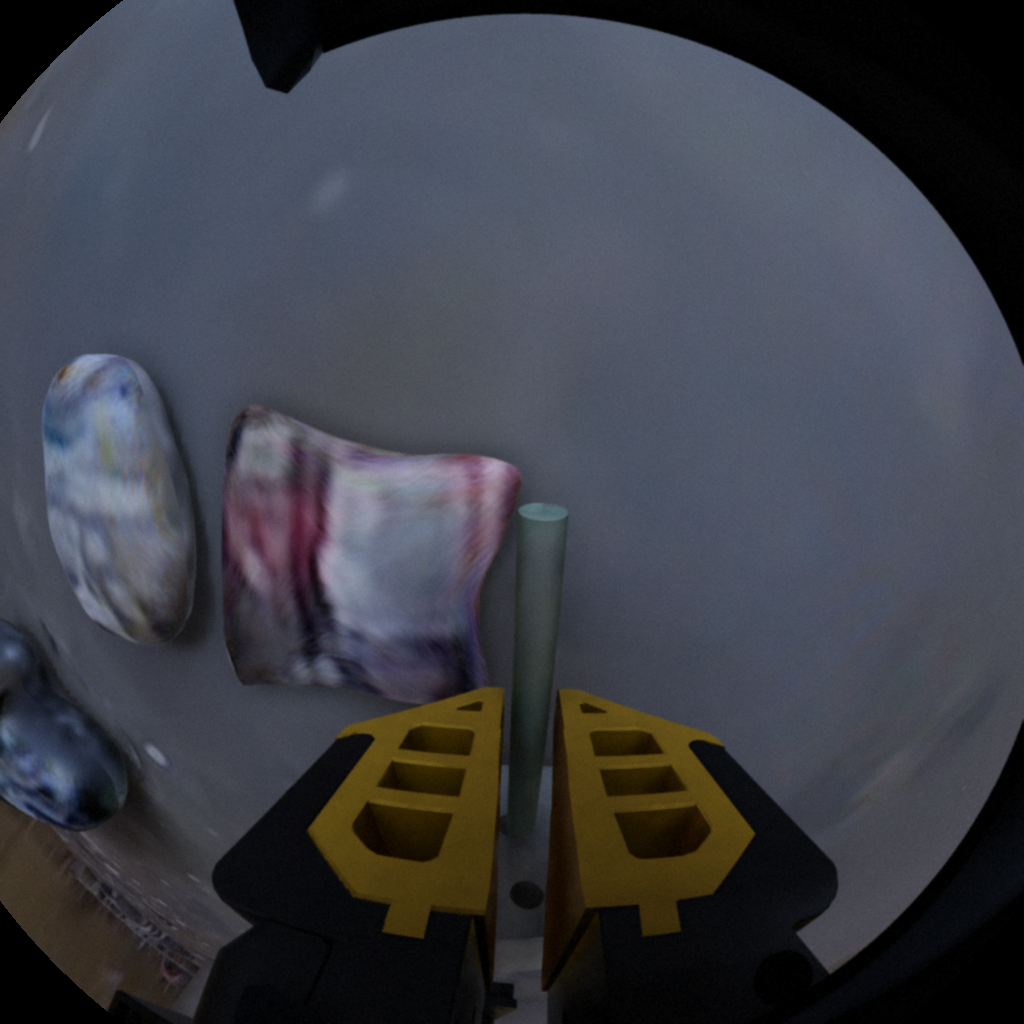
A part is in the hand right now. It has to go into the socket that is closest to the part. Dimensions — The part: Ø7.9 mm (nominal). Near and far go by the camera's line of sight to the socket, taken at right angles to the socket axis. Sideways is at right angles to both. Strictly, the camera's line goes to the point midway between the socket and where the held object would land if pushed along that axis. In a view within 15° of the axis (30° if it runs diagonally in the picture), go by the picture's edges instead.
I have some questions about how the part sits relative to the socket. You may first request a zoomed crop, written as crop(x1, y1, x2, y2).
crop(460, 730, 630, 900)
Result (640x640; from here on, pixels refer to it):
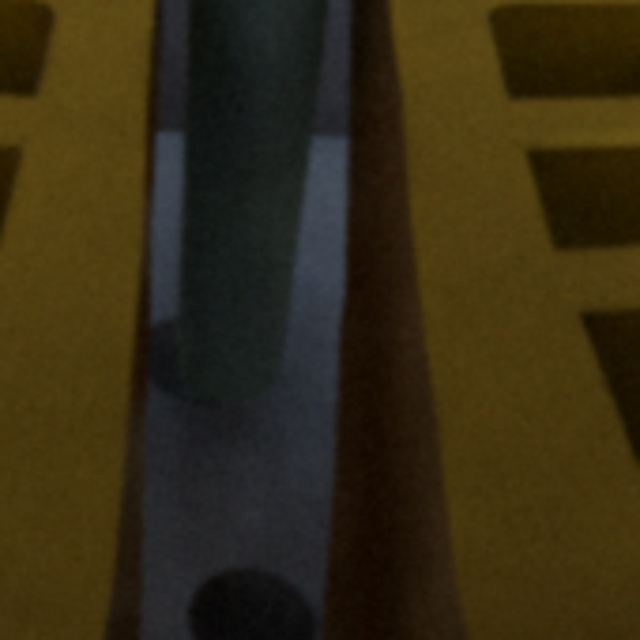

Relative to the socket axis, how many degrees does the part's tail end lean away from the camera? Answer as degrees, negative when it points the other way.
-10

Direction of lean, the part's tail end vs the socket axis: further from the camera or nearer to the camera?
nearer

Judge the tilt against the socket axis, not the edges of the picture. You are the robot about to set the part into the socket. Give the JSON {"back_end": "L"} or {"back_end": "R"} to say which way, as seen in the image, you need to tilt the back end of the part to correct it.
{"back_end": "R"}

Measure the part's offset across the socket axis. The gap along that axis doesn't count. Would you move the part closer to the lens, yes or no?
No

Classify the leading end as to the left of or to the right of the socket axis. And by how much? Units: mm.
right, 2.3 mm

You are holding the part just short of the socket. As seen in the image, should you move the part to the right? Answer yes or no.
No
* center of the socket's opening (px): (196, 360)
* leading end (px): (228, 360)
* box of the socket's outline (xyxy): [138, 316, 253, 406]
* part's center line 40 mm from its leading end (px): (254, 56)
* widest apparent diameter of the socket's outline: 116 px
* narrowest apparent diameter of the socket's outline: 87 px
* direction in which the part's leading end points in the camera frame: [-0.03, 0.93, 0.36]
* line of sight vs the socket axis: 36 degrees
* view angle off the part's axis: 28 degrees
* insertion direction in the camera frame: [-0.26, 0.93, 0.27]
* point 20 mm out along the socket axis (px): (265, 227)
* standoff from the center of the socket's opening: 9.6 mm
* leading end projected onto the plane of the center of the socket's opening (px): (196, 418)
